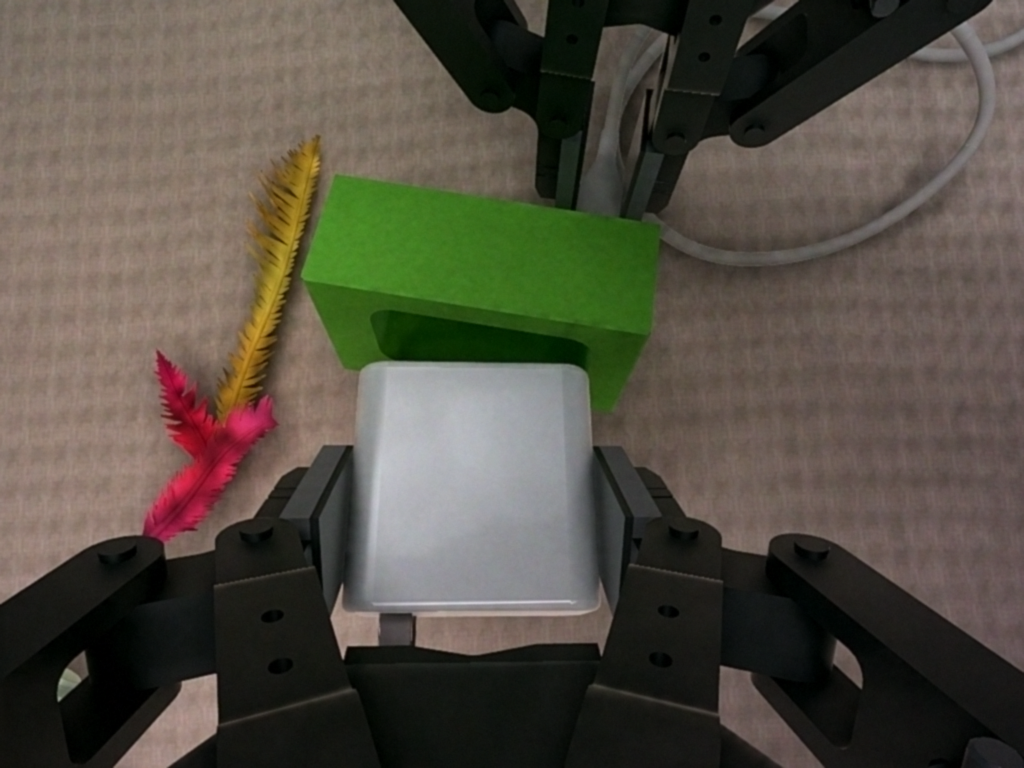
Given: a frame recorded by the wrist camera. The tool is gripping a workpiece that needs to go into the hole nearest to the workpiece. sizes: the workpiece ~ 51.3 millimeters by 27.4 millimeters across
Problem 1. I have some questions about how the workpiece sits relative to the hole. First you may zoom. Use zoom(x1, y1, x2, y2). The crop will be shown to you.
zoom(170, 100, 790, 720)
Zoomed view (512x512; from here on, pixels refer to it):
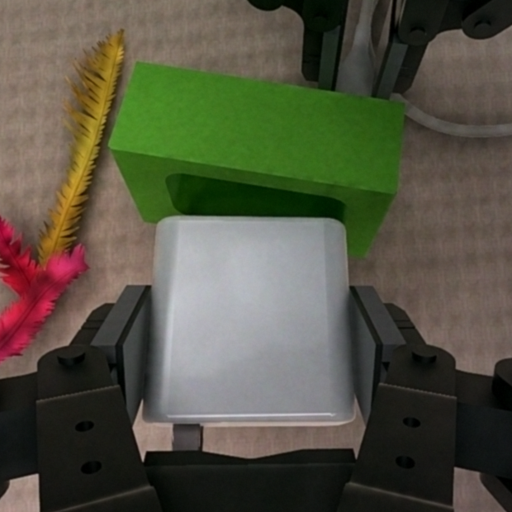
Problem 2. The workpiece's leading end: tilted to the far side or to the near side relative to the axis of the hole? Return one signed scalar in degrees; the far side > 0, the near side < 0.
-1
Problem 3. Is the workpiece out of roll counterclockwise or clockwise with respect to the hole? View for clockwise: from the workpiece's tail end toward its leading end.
clockwise
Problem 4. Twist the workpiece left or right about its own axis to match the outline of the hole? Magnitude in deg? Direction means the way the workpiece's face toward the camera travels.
2 degrees left
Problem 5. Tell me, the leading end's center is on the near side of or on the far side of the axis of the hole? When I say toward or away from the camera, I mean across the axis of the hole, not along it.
near side
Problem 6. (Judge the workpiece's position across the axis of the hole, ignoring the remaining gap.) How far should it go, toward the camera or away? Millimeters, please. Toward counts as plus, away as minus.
-3.4 mm
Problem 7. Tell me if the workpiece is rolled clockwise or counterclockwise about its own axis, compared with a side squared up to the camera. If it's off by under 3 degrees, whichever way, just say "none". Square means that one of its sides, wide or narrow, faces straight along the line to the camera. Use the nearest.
none
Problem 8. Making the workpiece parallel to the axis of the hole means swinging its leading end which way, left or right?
right
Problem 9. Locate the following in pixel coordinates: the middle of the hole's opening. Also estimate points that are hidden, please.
(256, 208)
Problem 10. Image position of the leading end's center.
(251, 233)
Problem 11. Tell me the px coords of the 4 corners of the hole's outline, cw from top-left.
(161, 169), (352, 200), (338, 241), (176, 215)
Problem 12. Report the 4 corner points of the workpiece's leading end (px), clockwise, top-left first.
(153, 212), (348, 215), (333, 249), (167, 248)
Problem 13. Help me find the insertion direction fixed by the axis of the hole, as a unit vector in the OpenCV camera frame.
[0.16, -0.90, 0.40]
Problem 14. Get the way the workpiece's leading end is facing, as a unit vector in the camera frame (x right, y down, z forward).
[-0.01, -0.93, 0.36]
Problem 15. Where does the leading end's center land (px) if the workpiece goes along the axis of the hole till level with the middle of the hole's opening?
(257, 203)
